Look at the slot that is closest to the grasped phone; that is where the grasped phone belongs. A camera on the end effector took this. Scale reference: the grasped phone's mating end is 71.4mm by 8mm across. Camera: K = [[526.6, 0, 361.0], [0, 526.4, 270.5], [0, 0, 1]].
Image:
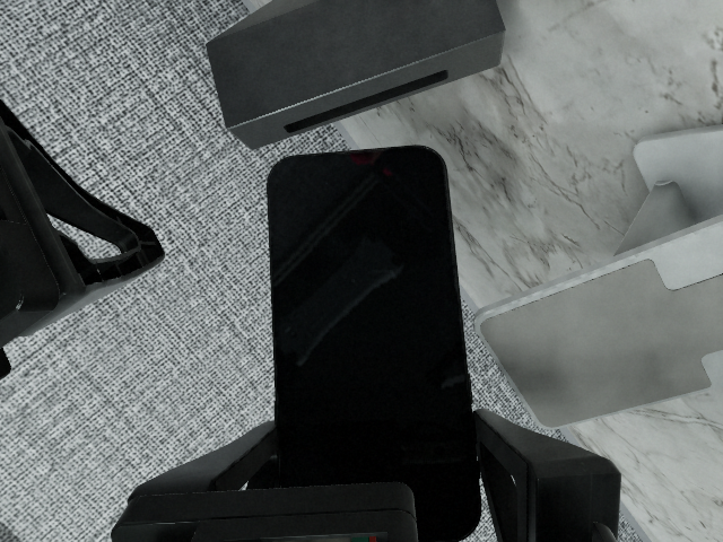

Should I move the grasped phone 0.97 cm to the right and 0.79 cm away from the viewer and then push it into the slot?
Not yet. Swing the grasped phone's rear end 11 degrees to the right, pivoting on its leading end. Roll it 8 degrees anticlockwise, as seen from its rear end. Then make that move, and slide it straight in.
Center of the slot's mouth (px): (365, 102)
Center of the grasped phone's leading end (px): (354, 152)
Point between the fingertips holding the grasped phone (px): (377, 429)
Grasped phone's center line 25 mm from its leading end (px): (359, 212)
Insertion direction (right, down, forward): [-0.26, -0.95, 0.15]
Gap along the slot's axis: 2.28 cm
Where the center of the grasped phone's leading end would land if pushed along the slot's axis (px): (340, 101)
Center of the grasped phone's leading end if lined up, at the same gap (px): (379, 152)
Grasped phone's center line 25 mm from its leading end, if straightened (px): (371, 210)
